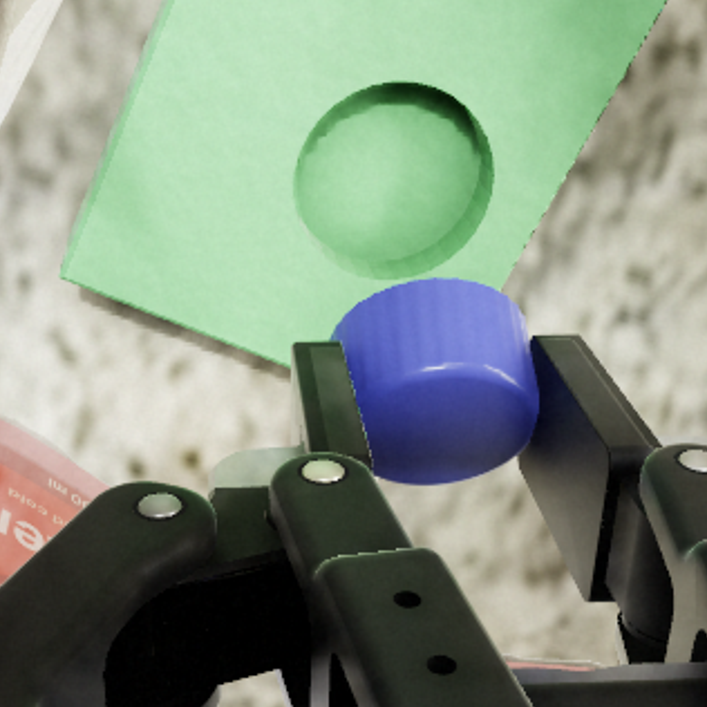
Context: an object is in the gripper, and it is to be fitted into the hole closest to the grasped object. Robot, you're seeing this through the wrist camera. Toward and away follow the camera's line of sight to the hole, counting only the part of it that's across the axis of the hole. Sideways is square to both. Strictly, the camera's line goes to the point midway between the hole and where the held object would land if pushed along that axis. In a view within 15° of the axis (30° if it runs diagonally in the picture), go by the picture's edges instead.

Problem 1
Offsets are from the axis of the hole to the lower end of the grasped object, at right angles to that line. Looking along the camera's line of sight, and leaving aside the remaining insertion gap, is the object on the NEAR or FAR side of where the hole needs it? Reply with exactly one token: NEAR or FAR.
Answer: FAR
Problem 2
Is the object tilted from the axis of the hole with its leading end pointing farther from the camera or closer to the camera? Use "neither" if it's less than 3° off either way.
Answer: closer
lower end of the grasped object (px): [426, 347]
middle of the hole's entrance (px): [393, 184]
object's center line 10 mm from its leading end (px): [434, 397]
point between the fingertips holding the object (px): [433, 399]
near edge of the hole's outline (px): [347, 96]
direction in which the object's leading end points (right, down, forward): [-0.03, -0.80, 0.59]
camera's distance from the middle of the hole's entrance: 20.3 cm
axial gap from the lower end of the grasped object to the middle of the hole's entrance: 30.5 mm
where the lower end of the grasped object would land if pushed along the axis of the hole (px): [393, 277]
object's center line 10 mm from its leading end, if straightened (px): [439, 374]
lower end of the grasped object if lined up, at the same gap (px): [429, 242]
